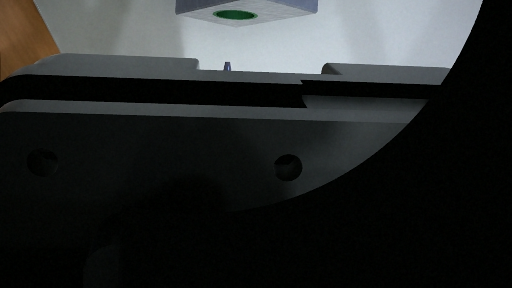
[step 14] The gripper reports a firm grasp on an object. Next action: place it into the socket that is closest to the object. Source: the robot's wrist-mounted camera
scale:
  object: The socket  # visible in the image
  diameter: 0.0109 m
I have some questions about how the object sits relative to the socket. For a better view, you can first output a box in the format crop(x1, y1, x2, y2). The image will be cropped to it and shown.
crop(160, 0, 260, 100)
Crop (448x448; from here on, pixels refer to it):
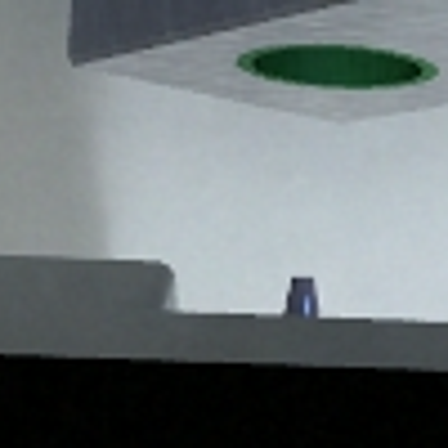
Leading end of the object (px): (302, 277)
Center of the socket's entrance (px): (337, 67)
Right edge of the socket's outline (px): (423, 72)
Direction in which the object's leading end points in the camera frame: [0.03, -1.00, -0.07]

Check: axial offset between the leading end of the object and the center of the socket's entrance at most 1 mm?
No
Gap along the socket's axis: 14 mm
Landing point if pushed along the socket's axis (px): (311, 59)
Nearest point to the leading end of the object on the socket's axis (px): (328, 282)

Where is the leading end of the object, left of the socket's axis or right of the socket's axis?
Left

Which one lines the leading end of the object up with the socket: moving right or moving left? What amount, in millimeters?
2 mm right

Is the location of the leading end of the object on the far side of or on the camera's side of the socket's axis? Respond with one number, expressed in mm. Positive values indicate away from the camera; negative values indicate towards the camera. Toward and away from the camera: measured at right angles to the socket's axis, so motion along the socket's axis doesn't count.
-2

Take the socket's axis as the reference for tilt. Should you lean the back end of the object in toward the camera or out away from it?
toward
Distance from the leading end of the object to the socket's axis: 2 mm
